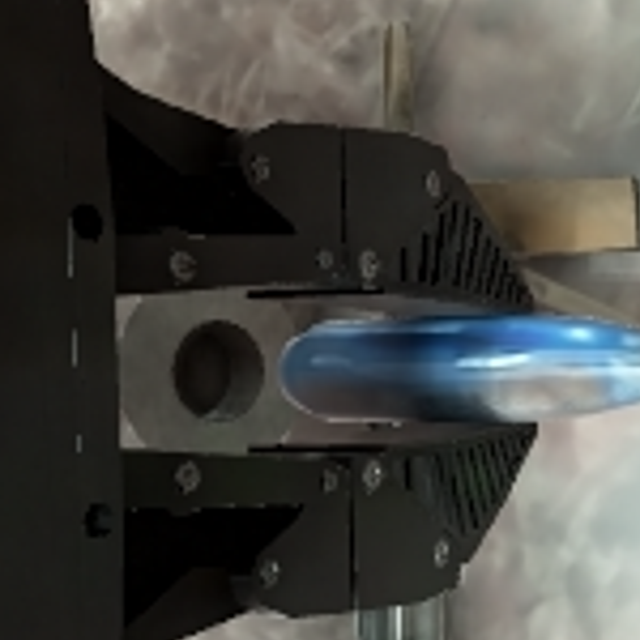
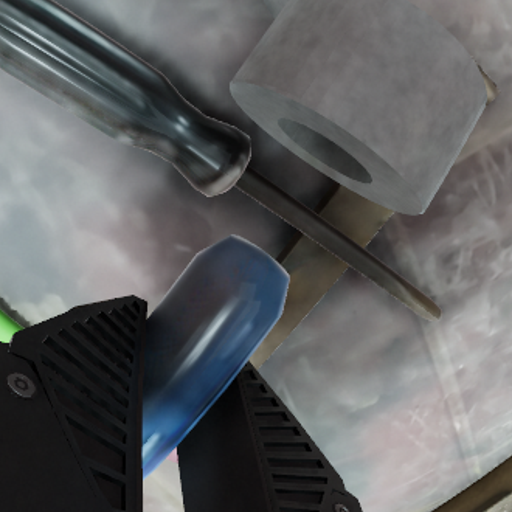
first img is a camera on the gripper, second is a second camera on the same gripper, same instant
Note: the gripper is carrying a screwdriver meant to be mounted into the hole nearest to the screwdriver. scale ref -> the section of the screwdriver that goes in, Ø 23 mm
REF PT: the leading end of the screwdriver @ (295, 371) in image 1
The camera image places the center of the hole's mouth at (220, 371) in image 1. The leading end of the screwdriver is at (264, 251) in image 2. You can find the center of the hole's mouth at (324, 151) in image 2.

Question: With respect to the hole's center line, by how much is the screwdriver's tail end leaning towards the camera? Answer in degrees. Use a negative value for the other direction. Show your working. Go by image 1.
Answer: Leading end at (295, 371)
50 mm back along its center line: (498, 370)
If it were straight, that would be at (479, 372)
The difference has a component of 21.1 px away from the camera
At about 2.66 px/mm, that's 21.1 / 2.66 = 7.9 mm
Its tail end leans asin(7.9 / 50) = 9° that way, so its leading end points towards the camera
Answer: -9
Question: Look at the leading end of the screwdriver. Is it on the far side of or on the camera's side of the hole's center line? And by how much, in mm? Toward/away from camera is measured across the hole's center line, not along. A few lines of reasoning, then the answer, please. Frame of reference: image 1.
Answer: Image 1: leading end at (295, 371), hole at (220, 371)
Image 2: leading end at (264, 251), hole at (324, 151)
Let g be the gap along the axis, d the offset away from image 1's camera, and s the offset downward in image 1
s ≈ 0.1 mm
In image 1 it looks 14.8 mm out along the axis: 0.66 g + 0.75 d = 14.8
In image 2 it looks 24.9 mm out along the axis: 0.98 g + 0.19 d - 0.08 s = 24.9
Solving: g = 26.0 mm, d = -3.2 mm
Answer: Camera's side, 3.2 mm
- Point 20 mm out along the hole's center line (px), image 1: (285, 371)
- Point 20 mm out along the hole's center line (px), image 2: (275, 225)
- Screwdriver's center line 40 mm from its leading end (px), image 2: (163, 382)
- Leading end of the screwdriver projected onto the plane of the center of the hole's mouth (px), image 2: (330, 152)
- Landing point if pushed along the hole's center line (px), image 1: (210, 371)
